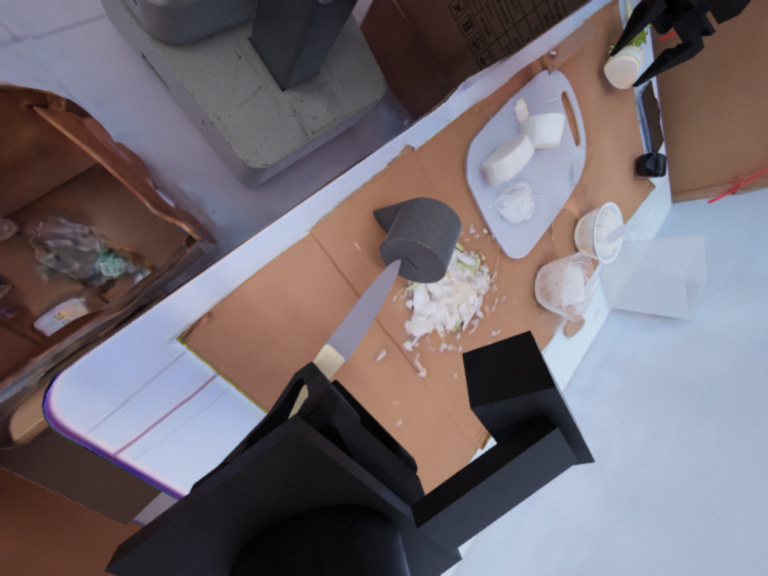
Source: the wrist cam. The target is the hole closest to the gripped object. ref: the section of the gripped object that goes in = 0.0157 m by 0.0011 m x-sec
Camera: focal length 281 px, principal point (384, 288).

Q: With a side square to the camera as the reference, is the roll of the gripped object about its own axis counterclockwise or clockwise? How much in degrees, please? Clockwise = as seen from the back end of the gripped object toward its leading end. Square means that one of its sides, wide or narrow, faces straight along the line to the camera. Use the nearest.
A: clockwise, 28°
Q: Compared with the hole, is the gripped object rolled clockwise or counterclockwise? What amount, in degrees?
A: 0°
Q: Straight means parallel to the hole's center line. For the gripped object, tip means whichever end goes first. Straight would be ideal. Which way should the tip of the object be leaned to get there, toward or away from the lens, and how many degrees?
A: Toward the lens, 6°
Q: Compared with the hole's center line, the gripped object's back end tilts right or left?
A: left
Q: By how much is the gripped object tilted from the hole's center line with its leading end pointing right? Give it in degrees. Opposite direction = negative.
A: 7
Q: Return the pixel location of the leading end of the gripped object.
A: (400, 259)
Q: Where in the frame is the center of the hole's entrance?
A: (411, 263)
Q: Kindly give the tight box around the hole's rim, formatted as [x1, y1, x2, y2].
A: [405, 257, 417, 268]
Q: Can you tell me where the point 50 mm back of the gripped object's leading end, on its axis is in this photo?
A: (372, 300)
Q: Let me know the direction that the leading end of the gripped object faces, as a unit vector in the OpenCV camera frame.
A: [0.48, -0.71, 0.52]
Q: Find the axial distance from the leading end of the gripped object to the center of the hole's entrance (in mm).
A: 3.4 mm
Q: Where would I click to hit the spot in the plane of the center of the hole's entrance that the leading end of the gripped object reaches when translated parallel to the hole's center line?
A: (401, 257)
